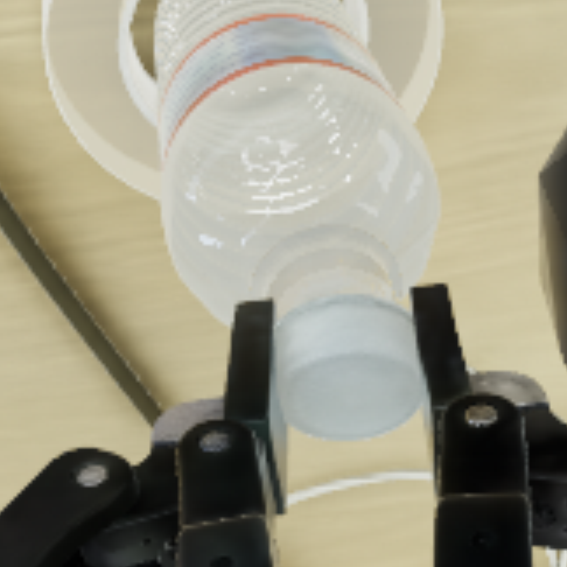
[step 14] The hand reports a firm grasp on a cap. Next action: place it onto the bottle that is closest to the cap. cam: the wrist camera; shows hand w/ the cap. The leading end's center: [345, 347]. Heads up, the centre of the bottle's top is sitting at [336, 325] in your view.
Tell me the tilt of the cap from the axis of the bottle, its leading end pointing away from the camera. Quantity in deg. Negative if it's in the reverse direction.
-13
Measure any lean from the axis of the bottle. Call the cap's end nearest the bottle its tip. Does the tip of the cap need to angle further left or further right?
Further left
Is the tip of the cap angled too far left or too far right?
Too far right
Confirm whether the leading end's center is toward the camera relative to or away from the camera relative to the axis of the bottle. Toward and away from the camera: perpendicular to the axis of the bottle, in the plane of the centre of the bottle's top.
Toward
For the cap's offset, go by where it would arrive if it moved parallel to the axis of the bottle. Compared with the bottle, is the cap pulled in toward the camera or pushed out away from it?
Pulled in
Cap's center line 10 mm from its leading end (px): [349, 390]
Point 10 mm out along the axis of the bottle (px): [345, 355]
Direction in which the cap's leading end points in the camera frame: [-0.10, -0.62, 0.78]
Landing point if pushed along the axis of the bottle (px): [335, 315]
